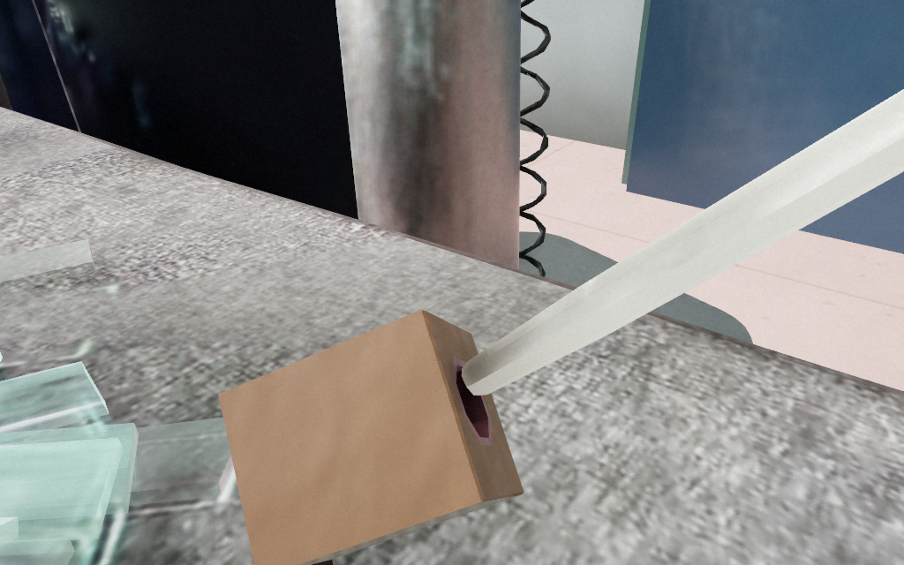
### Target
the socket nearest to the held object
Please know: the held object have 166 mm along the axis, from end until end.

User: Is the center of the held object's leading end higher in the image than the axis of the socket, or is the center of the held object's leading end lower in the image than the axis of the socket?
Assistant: higher
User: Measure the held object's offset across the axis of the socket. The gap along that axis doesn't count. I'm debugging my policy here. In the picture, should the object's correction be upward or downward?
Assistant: Downward
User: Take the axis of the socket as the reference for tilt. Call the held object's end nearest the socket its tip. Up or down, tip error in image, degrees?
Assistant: Down 9°
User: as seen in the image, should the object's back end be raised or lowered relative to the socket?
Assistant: it should be lowered.
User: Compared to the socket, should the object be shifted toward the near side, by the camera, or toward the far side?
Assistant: Toward the far side, 3.2 mm.
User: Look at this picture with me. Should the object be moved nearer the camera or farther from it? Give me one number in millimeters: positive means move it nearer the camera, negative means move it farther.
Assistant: -3.2 mm
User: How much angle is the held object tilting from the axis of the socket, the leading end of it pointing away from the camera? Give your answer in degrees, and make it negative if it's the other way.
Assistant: 6
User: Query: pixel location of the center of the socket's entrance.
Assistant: (472, 401)
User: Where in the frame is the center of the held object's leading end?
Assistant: (470, 382)
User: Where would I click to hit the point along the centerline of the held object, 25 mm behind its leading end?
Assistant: (580, 318)
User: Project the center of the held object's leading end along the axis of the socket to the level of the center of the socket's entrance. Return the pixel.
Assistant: (462, 385)
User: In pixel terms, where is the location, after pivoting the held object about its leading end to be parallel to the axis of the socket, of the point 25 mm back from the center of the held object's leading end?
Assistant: (590, 336)
